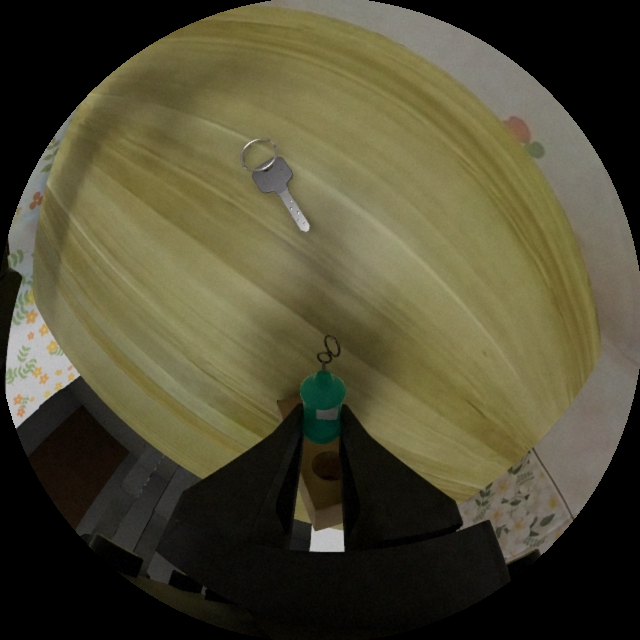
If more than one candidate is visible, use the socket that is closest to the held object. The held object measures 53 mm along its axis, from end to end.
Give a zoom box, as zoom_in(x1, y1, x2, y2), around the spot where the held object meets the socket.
zoom_in(180, 220, 450, 490)
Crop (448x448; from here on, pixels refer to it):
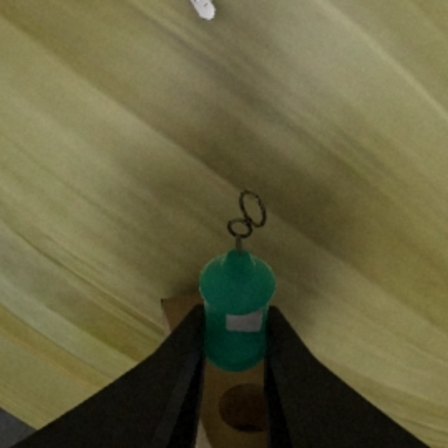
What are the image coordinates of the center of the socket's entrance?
[250, 407]
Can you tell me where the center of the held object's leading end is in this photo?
[235, 344]
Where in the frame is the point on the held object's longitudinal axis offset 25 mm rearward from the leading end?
[236, 295]
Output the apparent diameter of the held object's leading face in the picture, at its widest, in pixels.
64
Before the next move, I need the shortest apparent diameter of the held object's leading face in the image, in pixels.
54
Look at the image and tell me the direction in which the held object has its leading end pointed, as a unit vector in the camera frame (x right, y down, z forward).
[-0.01, 0.83, 0.55]
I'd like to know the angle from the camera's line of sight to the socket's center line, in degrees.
34
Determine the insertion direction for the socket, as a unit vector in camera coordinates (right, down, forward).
[-0.03, 0.95, 0.32]
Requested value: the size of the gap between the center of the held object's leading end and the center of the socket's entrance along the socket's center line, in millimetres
34.8
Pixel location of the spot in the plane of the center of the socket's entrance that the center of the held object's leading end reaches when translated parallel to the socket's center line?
[231, 408]
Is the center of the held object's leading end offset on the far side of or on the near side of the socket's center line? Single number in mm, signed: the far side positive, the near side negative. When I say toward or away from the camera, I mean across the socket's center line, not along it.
-0.8
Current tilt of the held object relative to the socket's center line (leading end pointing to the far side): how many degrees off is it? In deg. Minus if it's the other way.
15
